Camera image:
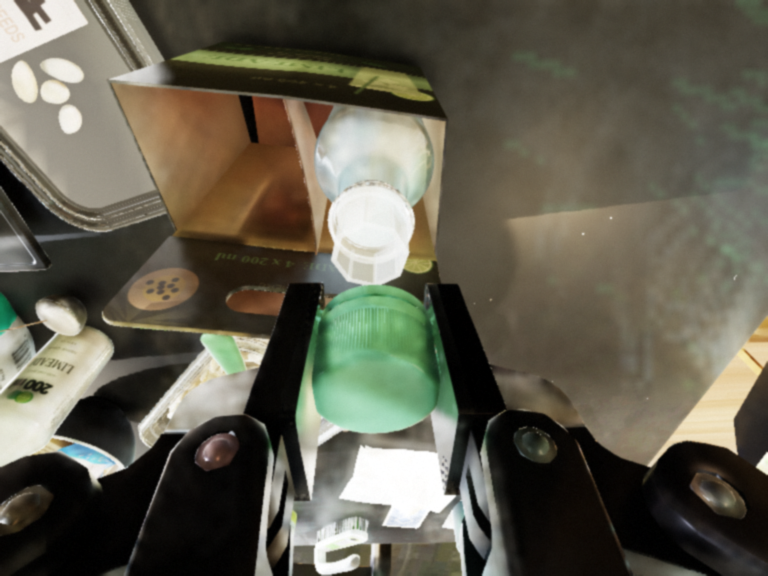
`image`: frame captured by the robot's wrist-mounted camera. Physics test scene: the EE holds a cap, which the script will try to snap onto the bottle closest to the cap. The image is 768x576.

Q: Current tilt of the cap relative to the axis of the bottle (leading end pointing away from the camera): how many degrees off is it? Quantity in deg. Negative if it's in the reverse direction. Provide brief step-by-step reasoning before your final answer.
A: If it were straight, the cap would be seen about 44° from end-on
It's seen about 44° from end-on
Its back end leans 44 - 44 = 0°
So: 0
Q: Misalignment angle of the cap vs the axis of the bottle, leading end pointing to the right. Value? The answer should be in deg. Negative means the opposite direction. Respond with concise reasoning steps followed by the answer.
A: Leading end at (374, 327)
10 mm back along its center line: (375, 361)
If it were straight, that would be at (374, 361)
The difference has a component of 1.2 px to the right
At about 4.9 px/mm, that's 1.2 / 4.9 = 0.2 mm
Its back end leans asin(0.2 / 10) = 1° that way, so its leading end points to the left
So: -1
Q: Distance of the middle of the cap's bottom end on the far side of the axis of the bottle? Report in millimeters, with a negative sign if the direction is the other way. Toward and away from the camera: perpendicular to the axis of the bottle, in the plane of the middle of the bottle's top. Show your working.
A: Leading end at (374, 327), bottle at (369, 256)
Gap along the axis ≈ 22.5 mm
Pushed straight on, it lands at (376, 269)
Its miss has a component of 12.8 px further from the camera
Scale that way ≈ 3.07 px/mm
Offset = 12.8 / 3.07 = 4.2 mm
So: 4.2
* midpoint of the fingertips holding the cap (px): (373, 317)
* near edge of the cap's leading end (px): (376, 283)
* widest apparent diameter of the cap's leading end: 110 px
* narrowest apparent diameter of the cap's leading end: 80 px
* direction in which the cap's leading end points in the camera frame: [-0.03, -0.62, 0.79]
